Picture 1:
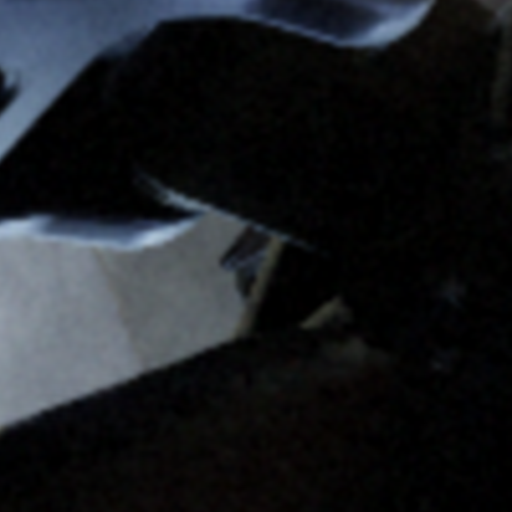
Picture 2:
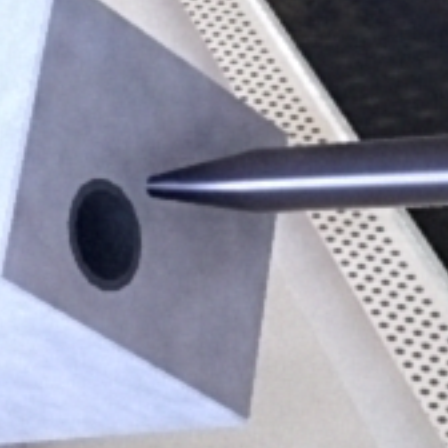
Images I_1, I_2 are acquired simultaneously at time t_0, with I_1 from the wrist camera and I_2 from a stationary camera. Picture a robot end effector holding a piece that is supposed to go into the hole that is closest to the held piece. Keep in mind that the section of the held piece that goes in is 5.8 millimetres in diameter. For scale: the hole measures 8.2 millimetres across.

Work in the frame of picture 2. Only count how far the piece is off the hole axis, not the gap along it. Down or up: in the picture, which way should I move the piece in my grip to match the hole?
down

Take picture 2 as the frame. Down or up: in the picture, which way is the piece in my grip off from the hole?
up

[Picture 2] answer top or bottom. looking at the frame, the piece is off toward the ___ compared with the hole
top

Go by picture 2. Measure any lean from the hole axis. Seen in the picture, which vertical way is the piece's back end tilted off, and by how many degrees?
Down, 5°

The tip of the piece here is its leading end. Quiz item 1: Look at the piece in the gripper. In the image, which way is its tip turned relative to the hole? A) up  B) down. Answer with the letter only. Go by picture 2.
A

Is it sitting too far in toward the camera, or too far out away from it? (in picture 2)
Too far out away from it

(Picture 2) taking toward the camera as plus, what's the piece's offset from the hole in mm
-6 mm

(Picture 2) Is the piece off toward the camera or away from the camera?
away from the camera
